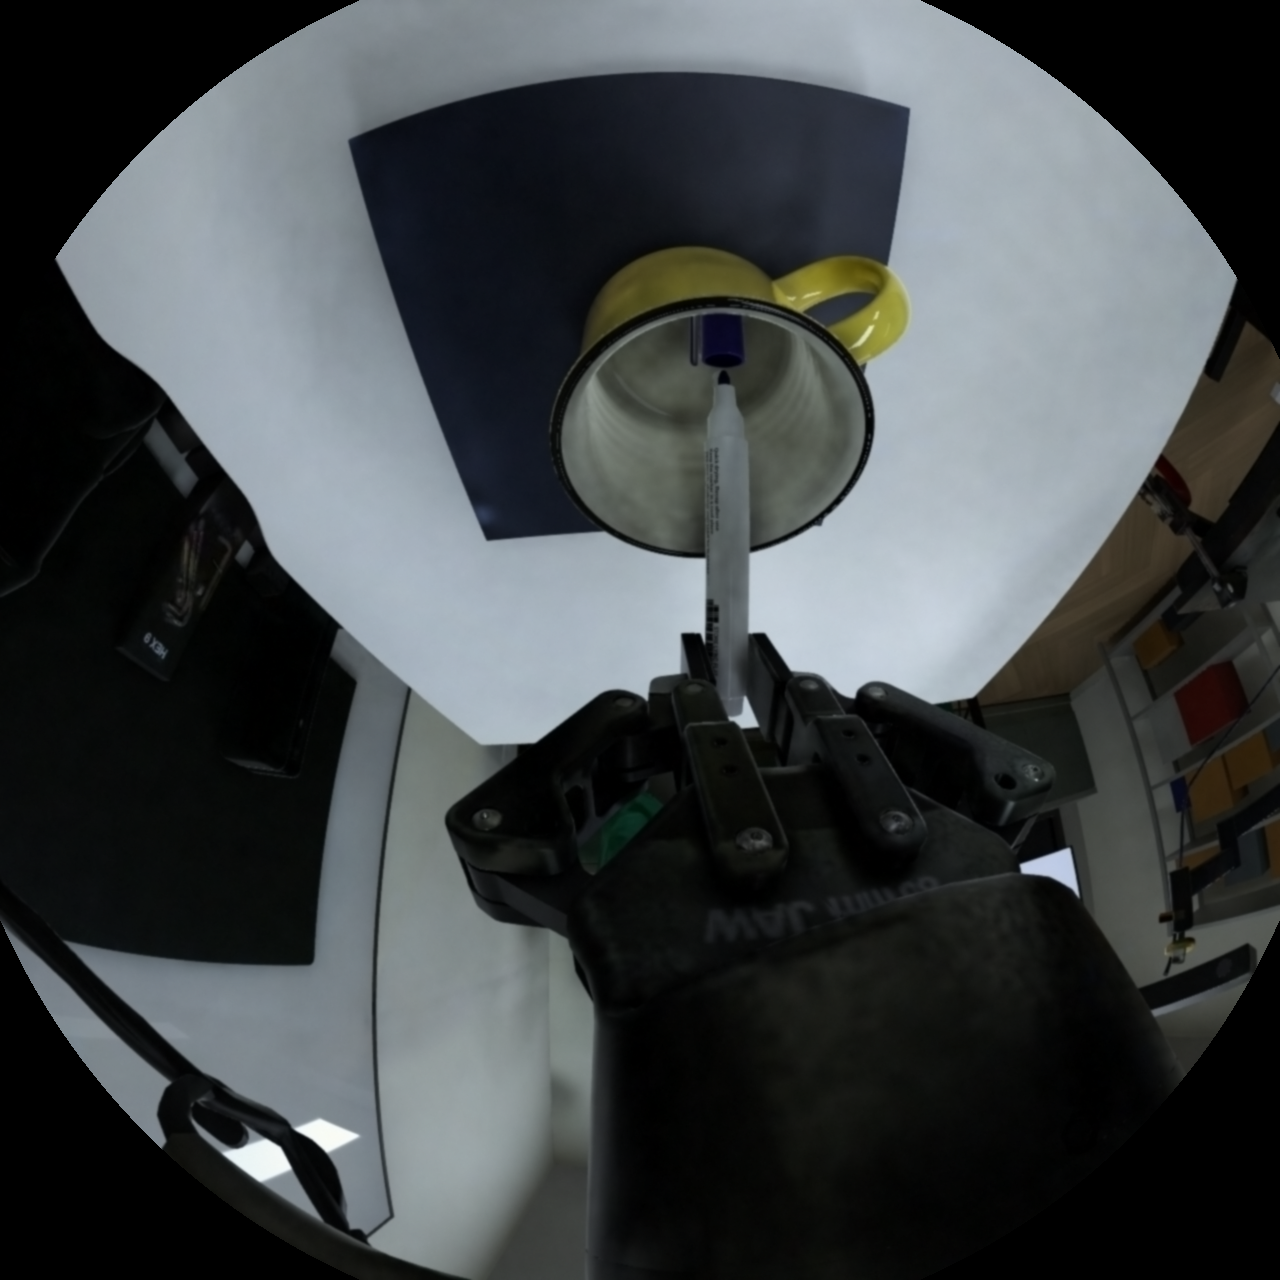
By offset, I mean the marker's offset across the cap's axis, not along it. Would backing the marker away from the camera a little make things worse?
Yes
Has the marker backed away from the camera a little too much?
Yes
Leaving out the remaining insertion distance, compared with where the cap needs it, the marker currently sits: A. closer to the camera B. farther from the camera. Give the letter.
B
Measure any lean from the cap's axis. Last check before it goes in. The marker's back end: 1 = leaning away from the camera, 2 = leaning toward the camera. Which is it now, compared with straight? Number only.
2
